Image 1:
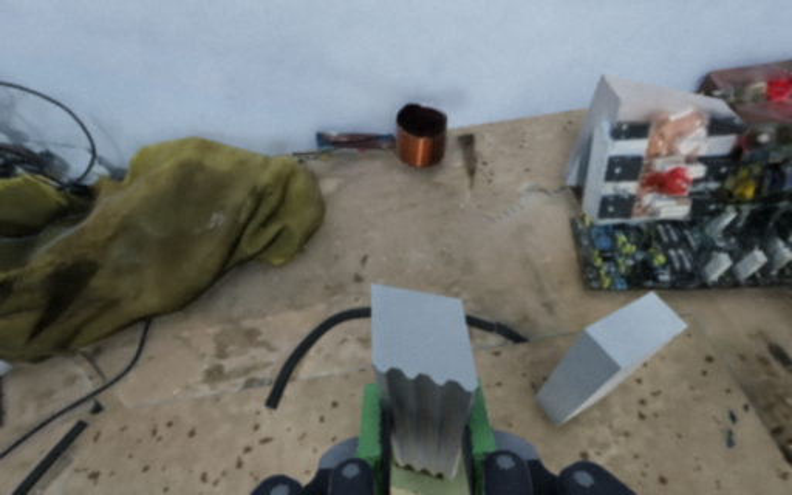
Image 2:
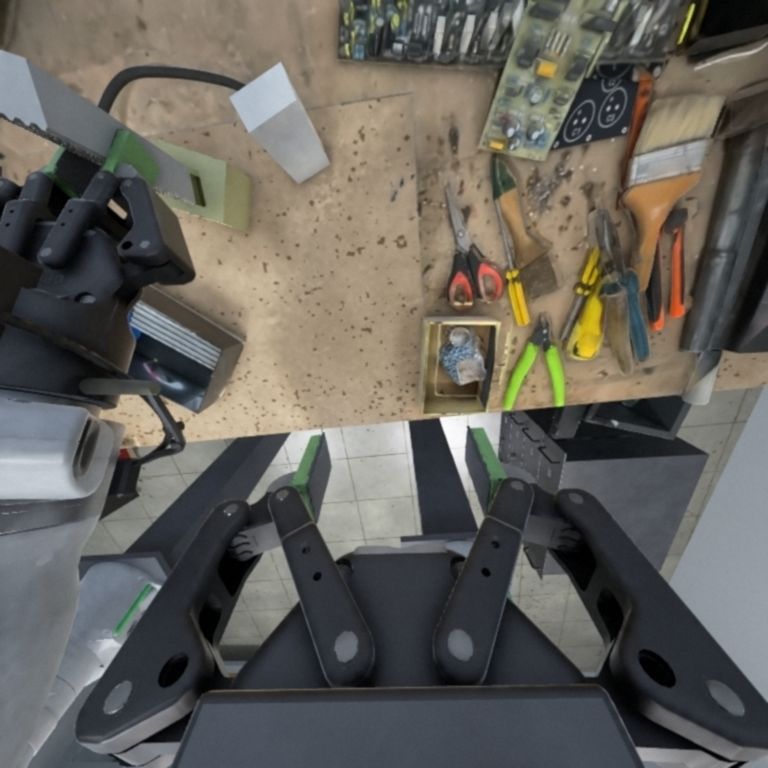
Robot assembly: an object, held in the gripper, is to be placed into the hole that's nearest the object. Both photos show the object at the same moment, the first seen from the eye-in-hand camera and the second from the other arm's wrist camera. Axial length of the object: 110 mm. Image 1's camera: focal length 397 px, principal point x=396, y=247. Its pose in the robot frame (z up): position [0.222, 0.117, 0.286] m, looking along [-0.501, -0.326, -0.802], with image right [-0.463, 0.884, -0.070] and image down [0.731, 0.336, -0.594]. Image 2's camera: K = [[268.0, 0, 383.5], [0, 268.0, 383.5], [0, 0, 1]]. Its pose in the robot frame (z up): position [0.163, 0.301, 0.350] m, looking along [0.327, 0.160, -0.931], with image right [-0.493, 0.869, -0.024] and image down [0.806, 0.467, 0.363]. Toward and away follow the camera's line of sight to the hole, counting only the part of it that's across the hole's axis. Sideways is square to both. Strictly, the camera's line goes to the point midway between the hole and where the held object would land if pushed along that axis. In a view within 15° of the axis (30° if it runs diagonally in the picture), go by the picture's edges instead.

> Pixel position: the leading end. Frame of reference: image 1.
x=421, y=440
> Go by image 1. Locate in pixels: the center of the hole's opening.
x=415, y=441
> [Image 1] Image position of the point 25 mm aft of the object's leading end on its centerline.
x=421, y=425
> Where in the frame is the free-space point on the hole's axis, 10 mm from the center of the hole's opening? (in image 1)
x=414, y=437
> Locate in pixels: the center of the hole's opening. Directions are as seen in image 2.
x=186, y=184
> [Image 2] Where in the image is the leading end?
x=175, y=181
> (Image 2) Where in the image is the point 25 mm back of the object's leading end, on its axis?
x=151, y=168
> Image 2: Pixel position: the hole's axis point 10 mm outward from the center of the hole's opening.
x=178, y=181
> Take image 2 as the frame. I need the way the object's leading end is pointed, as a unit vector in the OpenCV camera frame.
[0.01, -0.30, 0.96]
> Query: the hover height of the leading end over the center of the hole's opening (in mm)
19.5
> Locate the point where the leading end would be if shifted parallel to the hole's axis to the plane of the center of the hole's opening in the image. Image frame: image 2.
x=191, y=188
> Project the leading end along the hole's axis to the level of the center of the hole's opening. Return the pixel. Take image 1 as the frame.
x=422, y=448
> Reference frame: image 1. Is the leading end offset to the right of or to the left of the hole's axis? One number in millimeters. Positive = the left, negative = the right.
-3.6
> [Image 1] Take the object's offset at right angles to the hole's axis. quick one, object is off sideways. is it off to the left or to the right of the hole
to the right
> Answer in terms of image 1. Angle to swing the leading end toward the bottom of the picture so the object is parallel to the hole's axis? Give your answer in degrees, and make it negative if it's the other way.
-4
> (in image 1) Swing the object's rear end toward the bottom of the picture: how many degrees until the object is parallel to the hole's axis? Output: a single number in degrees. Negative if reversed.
4
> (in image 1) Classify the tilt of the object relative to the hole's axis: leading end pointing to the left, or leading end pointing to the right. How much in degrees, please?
1 deg left
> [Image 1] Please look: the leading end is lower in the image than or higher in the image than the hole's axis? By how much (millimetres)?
3.3 mm lower
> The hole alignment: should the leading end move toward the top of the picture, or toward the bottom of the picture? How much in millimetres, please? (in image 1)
3.3 mm up
